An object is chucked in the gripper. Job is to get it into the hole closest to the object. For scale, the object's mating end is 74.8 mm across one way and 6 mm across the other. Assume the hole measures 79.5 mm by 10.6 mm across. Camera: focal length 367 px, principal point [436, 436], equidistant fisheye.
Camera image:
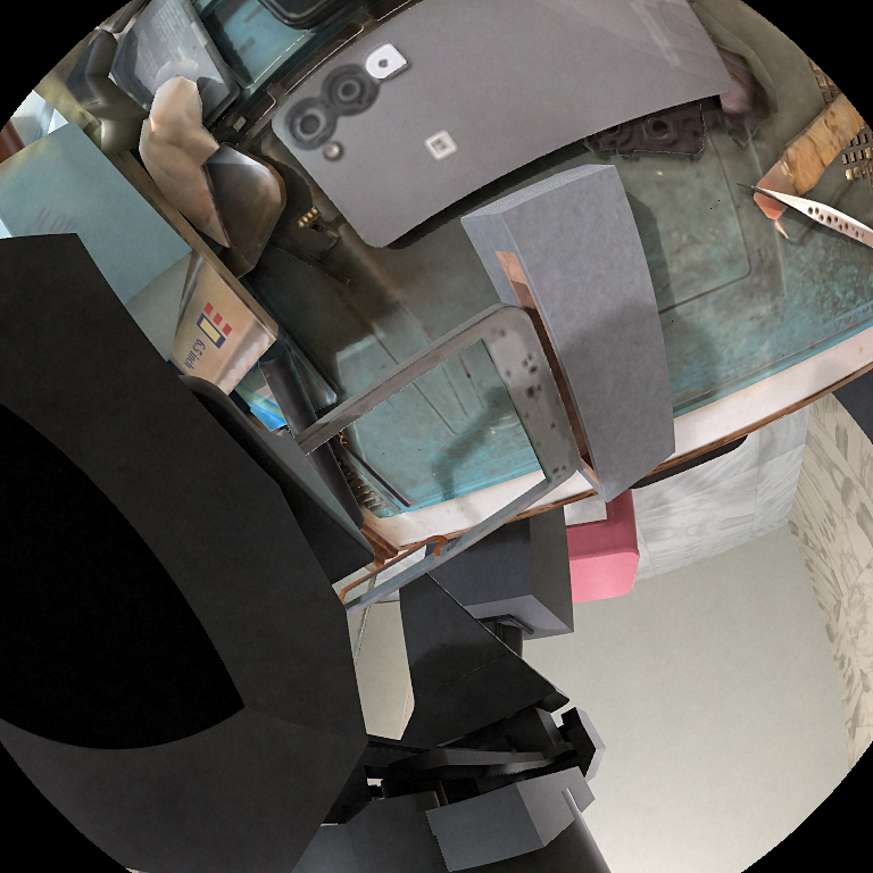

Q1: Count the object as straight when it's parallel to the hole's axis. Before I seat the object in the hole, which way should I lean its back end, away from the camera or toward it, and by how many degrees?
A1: Away from the camera, by 3 degrees.

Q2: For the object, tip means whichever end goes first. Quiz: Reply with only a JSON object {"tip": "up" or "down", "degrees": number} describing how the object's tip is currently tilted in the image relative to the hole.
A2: {"tip": "up", "degrees": 2}
